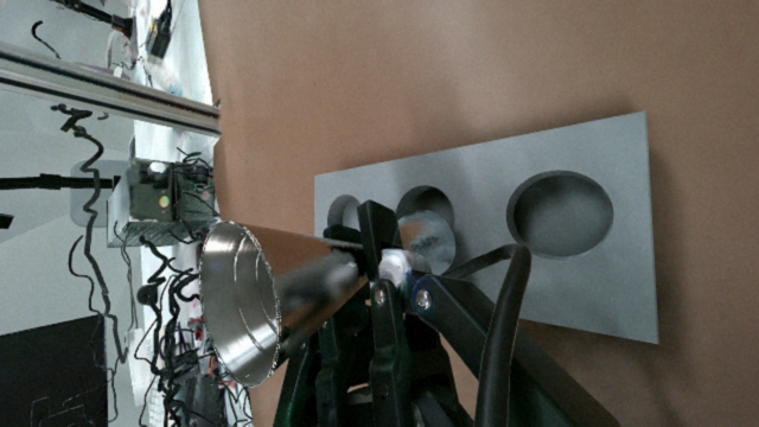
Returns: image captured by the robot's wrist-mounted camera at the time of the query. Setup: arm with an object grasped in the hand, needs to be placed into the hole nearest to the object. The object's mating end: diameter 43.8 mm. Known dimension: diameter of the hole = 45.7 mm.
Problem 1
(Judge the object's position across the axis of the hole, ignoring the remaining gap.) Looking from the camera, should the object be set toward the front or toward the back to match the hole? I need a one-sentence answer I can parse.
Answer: It should be set toward the back.
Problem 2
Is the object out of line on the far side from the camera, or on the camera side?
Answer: On the camera side, 5 mm.
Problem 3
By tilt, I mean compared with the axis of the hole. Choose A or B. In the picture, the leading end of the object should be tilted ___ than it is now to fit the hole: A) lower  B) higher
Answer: A
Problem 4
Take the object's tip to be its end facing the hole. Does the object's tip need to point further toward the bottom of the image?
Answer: Yes
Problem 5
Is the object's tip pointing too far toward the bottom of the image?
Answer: No
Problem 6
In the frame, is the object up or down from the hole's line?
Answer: It's down from the line in the frame.
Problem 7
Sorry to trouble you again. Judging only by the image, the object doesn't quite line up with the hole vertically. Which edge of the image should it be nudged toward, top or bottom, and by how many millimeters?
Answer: Top, 16 mm
